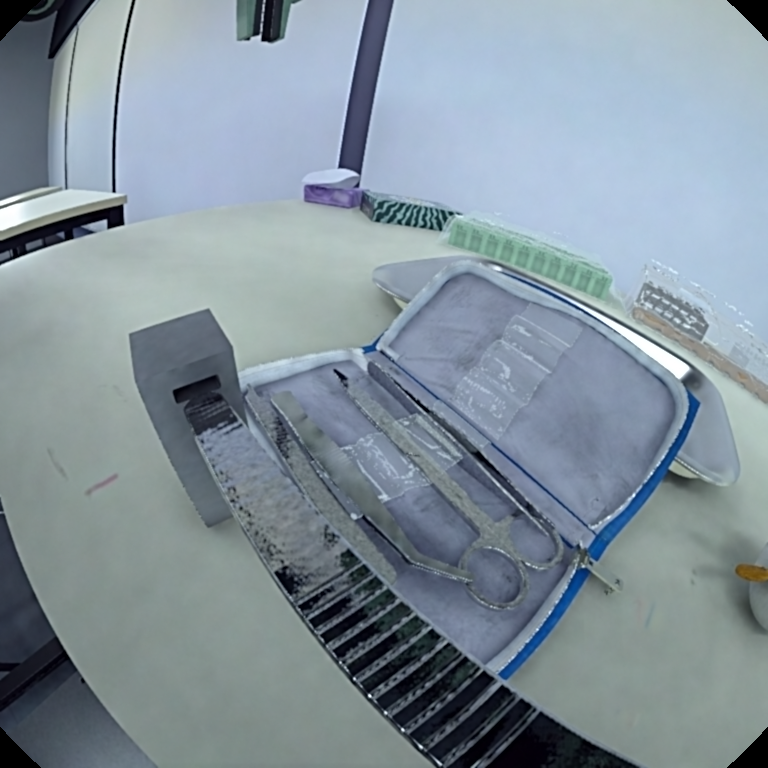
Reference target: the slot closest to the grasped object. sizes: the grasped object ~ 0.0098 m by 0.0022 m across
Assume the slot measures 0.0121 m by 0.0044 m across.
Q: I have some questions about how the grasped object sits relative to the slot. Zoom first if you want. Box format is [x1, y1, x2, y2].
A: [90, 340, 290, 540]
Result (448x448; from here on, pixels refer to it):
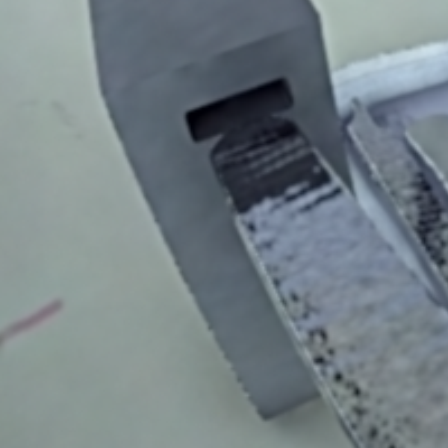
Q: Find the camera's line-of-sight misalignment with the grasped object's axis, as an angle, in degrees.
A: 21°
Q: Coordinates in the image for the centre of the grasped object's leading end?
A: (246, 131)
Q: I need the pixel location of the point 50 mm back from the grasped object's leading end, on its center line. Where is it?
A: (429, 411)
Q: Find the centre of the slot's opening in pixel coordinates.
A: (240, 110)
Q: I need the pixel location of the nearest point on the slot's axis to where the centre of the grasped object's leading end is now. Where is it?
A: (241, 113)
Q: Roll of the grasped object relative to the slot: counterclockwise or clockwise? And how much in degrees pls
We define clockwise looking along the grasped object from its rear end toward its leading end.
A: counterclockwise, 2°
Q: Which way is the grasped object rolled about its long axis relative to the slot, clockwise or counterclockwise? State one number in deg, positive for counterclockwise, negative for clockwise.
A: 2
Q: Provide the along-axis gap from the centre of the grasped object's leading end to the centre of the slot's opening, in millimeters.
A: 0.7 mm
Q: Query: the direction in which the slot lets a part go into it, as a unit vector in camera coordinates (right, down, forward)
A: [-0.61, -0.54, 0.58]
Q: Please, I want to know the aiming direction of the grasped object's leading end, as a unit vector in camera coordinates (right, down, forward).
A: [-0.62, -0.27, 0.73]
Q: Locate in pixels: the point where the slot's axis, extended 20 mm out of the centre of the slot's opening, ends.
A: (296, 236)
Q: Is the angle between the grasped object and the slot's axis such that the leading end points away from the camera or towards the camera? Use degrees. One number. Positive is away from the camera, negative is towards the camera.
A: 18
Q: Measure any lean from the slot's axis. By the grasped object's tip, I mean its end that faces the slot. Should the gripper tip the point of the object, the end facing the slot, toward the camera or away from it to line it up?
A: Toward the camera
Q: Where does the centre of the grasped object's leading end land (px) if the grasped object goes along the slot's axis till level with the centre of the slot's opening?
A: (244, 127)
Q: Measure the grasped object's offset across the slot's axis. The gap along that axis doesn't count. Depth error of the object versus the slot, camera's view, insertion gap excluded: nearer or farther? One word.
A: farther
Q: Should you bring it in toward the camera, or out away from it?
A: In toward the camera
